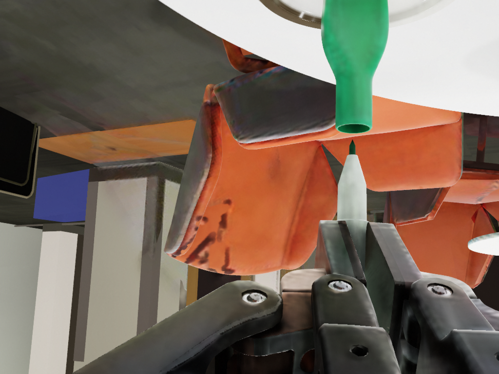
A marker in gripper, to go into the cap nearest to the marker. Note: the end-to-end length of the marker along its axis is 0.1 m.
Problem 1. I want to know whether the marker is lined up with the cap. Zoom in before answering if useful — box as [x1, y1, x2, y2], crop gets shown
[260, 100, 410, 250]
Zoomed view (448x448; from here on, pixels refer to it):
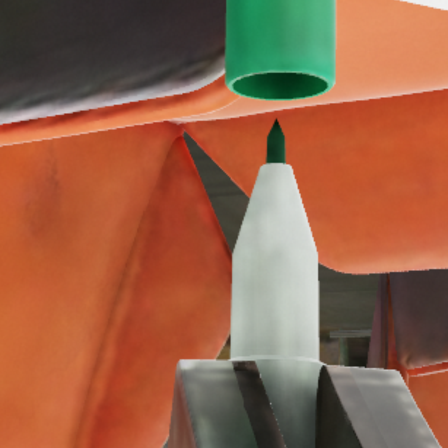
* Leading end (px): [276, 117]
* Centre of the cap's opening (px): [280, 86]
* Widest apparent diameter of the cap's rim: 95 px
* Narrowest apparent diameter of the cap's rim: 27 px
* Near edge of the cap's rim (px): [280, 71]
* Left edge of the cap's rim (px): [231, 86]
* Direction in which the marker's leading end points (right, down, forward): [0.04, -0.98, 0.18]
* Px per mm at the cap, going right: 10.3
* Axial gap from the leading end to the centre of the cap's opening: 2.7 mm
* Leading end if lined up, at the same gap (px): [279, 112]
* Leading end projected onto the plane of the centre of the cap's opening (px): [276, 91]
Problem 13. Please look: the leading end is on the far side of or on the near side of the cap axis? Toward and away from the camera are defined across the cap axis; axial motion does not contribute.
Far side
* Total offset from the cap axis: 1.9 mm
